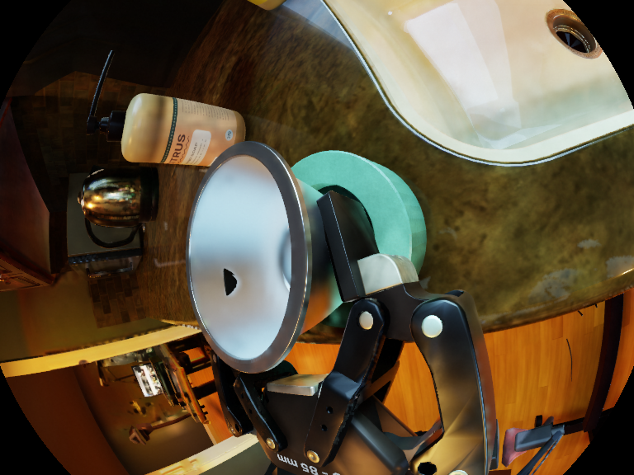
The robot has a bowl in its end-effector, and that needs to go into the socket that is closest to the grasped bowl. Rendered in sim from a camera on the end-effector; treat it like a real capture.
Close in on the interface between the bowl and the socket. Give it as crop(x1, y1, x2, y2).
crop(160, 80, 450, 370)
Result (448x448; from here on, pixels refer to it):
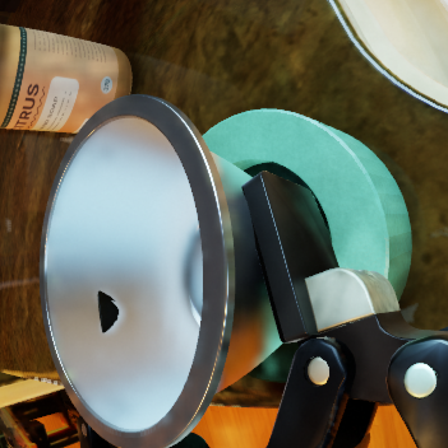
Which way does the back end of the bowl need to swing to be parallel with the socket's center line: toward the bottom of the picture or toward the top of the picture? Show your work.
Leading end at (241, 272)
50 mm back along its center line: (119, 273)
If it were straight, that would be at (121, 299)
The difference has a component of 25.6 px toward the top of the picture
At about 3.78 px/mm, that's 25.6 / 3.78 = 6.8 mm
Its back end leans asin(6.8 / 50) = 8° that way, so its leading end points toward the bottom of the picture
Final answer: Down
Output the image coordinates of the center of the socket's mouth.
(249, 250)
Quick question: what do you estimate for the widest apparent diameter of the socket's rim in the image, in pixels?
179
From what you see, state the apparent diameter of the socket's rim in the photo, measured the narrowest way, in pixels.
143
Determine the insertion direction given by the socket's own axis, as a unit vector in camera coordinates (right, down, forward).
[0.63, -0.09, 0.77]
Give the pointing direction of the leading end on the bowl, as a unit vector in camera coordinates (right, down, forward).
[0.64, 0.05, 0.77]
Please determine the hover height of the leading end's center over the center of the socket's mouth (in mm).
5.9
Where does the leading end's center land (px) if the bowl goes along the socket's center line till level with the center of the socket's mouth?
(251, 269)
